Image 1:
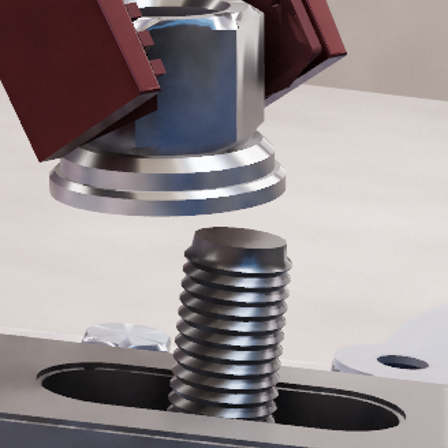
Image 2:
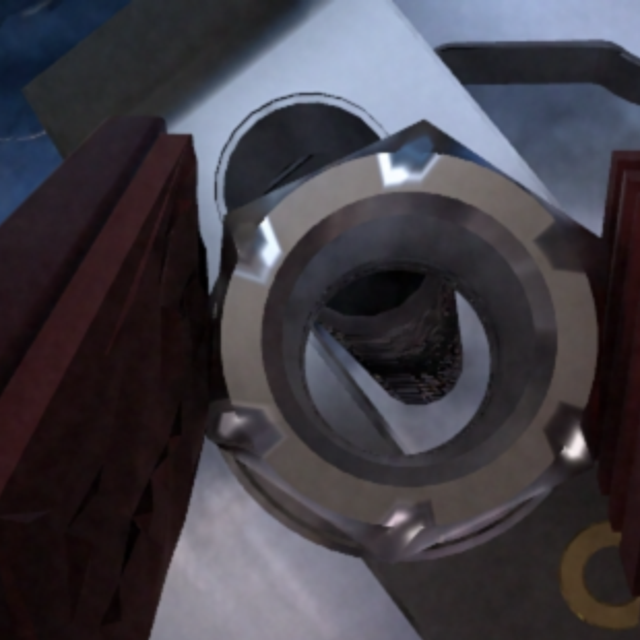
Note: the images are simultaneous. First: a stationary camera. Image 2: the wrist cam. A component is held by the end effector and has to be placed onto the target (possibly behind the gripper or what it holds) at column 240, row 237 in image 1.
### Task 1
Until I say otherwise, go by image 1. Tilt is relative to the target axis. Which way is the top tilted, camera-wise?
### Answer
Toward the camera.

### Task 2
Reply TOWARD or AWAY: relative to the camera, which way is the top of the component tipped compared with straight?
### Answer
TOWARD

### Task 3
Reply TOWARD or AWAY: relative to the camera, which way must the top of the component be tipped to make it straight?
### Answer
AWAY

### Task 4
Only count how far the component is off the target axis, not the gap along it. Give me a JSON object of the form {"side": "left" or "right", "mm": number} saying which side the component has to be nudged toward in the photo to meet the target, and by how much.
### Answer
{"side": "right", "mm": 10}

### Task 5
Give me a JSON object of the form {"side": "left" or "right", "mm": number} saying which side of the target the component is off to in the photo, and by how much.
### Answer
{"side": "left", "mm": 10}

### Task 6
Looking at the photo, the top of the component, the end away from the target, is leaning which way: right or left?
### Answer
left

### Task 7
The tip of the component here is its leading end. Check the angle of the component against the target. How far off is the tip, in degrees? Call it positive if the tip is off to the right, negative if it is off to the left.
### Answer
+6.6°

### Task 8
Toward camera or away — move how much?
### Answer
5 mm toward the camera.

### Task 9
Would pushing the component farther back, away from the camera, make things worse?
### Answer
Yes
